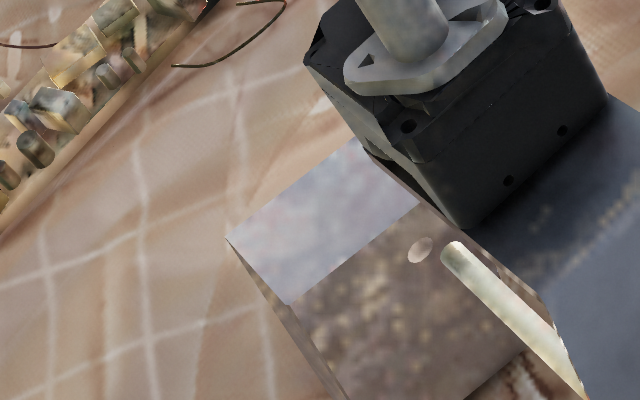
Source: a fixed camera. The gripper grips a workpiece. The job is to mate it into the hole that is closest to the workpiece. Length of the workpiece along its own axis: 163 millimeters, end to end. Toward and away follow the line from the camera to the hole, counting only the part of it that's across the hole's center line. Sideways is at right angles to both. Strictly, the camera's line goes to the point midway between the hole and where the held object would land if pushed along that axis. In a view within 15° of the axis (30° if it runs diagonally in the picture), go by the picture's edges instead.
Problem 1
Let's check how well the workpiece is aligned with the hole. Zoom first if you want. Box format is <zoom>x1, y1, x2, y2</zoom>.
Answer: <zoom>380, 170, 530, 320</zoom>
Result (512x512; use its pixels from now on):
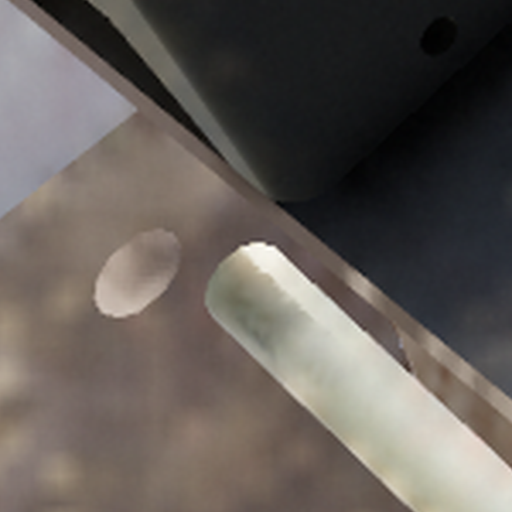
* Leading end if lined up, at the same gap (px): [220, 350]
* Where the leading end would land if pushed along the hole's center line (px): [159, 205]

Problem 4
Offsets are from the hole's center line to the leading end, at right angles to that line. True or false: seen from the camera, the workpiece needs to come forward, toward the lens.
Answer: False

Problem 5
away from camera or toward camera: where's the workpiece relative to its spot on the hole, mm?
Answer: toward camera, 3.4 mm
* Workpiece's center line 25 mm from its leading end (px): [472, 482]

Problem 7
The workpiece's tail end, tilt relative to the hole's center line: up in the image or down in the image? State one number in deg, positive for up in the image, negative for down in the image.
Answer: +1

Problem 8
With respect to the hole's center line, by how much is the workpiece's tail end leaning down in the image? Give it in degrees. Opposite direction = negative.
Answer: -1
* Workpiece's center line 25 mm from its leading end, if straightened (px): [472, 493]
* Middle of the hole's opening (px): [138, 273]

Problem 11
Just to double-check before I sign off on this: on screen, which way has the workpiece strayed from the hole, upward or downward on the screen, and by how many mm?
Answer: Upward, 4.4 mm
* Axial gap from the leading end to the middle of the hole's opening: 0.97 cm
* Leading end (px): [242, 281]

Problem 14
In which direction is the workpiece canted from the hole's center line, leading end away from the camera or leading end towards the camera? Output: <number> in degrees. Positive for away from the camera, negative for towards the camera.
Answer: +2

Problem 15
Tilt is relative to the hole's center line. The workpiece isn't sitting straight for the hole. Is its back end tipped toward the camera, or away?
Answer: Toward
